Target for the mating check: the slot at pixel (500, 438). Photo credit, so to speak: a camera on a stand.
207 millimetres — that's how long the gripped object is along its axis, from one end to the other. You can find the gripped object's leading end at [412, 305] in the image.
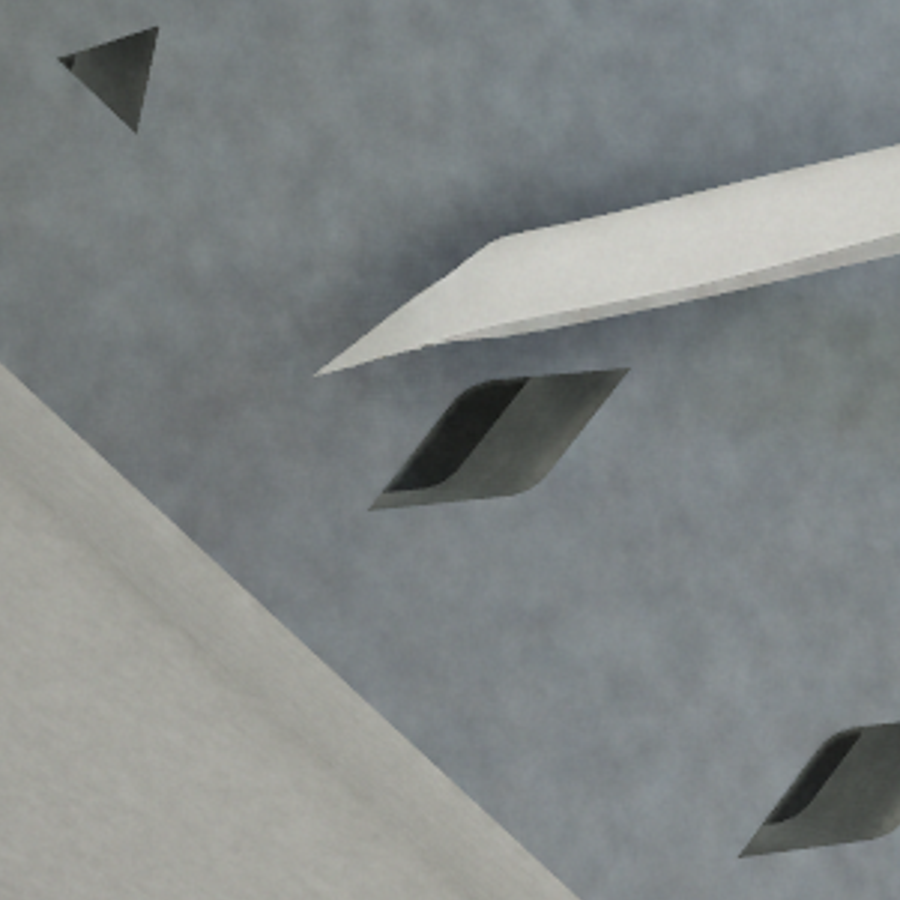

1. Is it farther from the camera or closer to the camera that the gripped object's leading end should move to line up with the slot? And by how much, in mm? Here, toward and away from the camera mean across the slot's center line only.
farther, 8 mm
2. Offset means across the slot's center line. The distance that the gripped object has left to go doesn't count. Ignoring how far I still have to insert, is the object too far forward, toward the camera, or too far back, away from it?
It's too far forward.
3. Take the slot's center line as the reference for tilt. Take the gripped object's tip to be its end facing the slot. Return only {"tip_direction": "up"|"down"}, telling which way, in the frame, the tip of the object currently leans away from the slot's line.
{"tip_direction": "down"}
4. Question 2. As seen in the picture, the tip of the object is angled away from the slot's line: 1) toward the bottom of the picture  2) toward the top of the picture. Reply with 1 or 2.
1
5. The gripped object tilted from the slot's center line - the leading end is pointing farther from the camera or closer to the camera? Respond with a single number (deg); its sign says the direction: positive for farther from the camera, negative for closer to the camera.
-11
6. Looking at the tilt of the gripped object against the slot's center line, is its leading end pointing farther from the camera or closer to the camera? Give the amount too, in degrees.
closer, 11°
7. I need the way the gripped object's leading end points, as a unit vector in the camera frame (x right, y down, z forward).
[-0.66, 0.16, 0.73]
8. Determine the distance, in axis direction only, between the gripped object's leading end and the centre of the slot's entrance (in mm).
7 mm
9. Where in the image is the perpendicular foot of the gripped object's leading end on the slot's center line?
[558, 441]
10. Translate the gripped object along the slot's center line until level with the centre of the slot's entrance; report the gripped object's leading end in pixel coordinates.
[355, 304]
